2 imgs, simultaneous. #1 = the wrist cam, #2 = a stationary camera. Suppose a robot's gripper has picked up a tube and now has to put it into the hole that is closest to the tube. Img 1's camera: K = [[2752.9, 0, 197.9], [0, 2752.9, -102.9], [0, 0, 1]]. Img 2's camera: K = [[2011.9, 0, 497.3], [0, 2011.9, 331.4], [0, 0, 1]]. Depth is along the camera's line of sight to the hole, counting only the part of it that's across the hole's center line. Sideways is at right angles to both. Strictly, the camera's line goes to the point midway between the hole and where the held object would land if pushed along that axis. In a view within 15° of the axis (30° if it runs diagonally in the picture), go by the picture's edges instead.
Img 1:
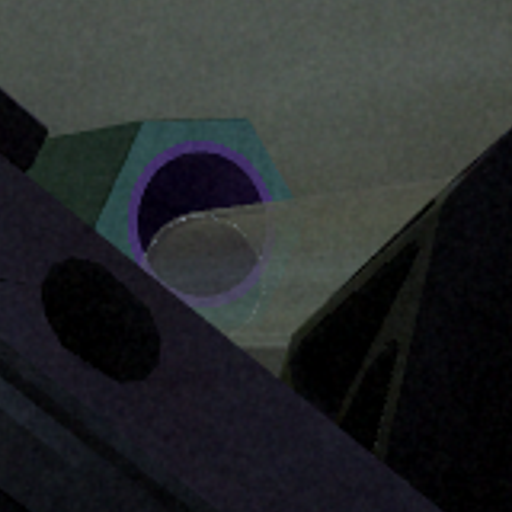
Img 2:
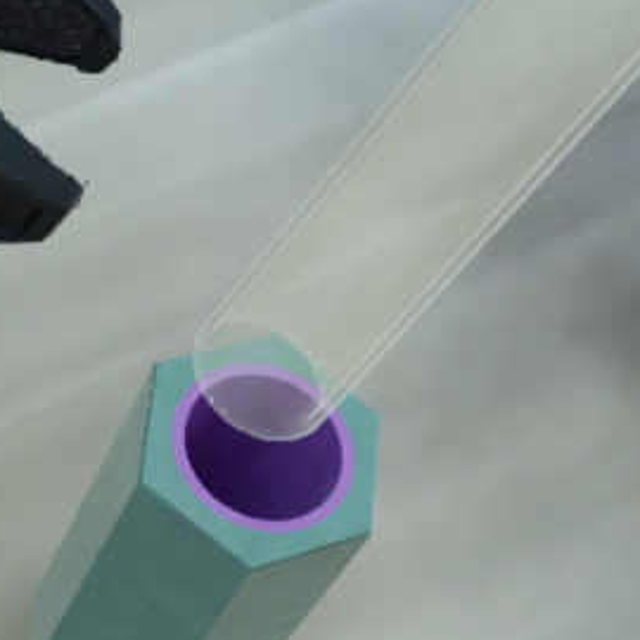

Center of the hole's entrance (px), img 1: (202, 223)
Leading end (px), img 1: (204, 279)
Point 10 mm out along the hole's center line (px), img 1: (244, 219)
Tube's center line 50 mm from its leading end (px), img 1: (356, 268)
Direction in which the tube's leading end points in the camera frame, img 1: [-0.28, 0.15, 0.95]
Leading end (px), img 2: (260, 377)
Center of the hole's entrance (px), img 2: (264, 446)
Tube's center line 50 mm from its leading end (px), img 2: (532, 61)
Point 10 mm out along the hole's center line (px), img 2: (296, 397)
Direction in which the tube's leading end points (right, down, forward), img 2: [-0.53, 0.54, 0.66]
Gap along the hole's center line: 2.5 mm
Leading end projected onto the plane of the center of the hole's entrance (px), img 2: (252, 389)
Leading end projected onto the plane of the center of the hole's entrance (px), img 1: (193, 280)
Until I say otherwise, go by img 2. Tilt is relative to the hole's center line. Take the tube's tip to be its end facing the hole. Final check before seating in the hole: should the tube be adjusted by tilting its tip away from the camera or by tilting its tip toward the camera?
It should be adjusted by tilting its tip 9° away from the camera.
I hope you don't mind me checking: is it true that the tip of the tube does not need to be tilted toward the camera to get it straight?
Yes
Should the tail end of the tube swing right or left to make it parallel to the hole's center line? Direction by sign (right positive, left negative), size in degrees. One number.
-6
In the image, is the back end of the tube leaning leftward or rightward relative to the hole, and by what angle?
Rightward, 6°
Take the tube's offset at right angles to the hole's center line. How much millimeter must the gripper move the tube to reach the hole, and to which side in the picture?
4.0 mm to the right
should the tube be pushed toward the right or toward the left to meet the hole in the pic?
toward the right
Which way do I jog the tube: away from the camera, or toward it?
toward
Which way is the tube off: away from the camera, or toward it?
away
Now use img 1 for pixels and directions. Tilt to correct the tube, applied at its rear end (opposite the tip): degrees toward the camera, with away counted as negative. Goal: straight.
-11°
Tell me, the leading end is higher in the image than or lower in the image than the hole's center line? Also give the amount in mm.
Lower, 6.1 mm
